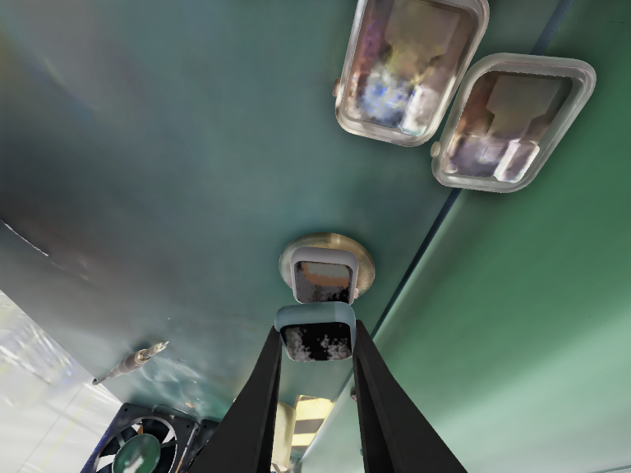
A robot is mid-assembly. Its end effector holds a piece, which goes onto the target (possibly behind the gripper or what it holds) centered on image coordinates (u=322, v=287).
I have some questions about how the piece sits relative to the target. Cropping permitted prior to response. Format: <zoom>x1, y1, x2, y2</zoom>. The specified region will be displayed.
<zoom>270, 200, 440, 370</zoom>
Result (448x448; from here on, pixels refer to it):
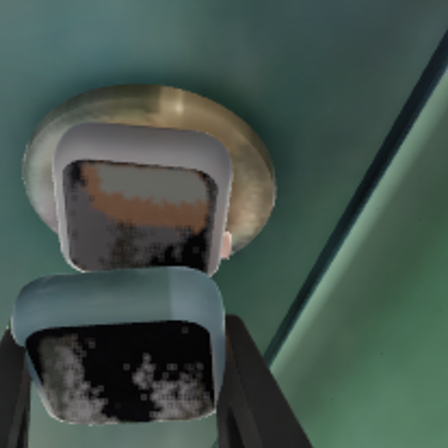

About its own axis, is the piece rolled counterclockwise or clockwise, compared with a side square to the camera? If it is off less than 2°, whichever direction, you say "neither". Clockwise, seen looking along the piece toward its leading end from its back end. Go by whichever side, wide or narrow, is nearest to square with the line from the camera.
counterclockwise

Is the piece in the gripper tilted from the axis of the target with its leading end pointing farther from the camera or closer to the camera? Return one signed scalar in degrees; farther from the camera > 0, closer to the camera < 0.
-1

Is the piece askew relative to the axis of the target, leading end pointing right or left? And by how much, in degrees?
left, 8°

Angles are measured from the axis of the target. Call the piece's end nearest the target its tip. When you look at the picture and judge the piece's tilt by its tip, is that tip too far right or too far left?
The tip is too far left.

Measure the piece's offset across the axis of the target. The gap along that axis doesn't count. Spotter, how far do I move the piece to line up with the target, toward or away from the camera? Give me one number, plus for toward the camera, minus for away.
+3.8 mm

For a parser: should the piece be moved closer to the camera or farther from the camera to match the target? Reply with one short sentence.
It should be moved closer to the camera.

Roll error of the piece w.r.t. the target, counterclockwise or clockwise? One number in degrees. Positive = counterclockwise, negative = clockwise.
6

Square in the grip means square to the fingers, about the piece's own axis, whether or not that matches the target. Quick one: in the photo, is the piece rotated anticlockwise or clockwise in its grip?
It's rotated anticlockwise in its grip.

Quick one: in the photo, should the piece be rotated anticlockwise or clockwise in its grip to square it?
It should be rotated clockwise in its grip.

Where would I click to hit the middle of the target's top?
[138, 228]

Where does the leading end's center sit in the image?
[125, 332]

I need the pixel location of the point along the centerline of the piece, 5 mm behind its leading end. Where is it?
[125, 357]

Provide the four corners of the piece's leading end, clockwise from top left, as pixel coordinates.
[6, 275], [218, 260], [223, 380], [53, 389]

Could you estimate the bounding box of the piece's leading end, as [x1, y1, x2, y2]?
[6, 260, 223, 389]

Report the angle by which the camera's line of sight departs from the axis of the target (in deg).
52°

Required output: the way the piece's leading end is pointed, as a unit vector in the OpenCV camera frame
[0.00, -0.66, 0.75]

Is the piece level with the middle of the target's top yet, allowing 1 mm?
no

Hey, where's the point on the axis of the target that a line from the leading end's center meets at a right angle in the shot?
[124, 321]

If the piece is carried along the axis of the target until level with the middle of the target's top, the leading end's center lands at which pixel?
[138, 239]
